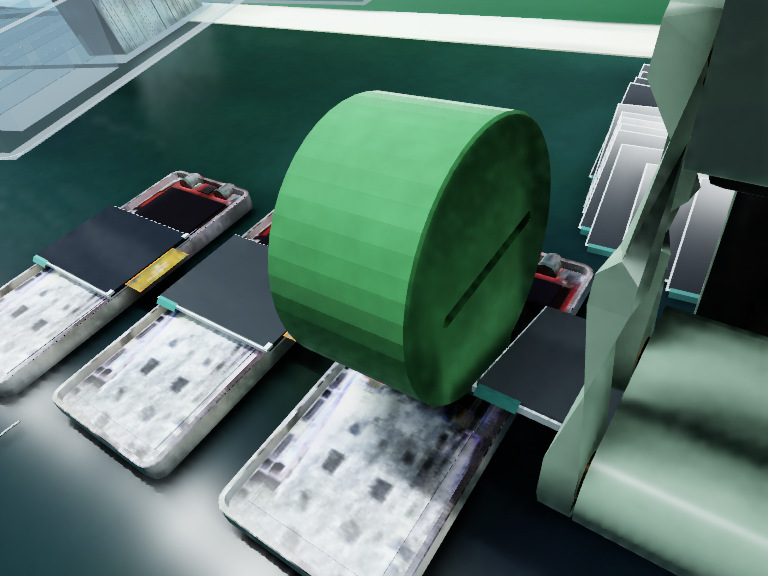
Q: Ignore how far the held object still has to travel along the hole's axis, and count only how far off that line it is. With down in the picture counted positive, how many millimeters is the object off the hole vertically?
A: 17 mm
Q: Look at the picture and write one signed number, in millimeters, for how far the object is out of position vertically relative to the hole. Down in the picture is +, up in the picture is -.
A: +17 mm
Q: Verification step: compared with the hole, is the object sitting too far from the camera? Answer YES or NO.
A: YES
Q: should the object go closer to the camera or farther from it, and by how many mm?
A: closer to the camera, 16 mm
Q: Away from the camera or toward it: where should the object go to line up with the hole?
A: Toward it
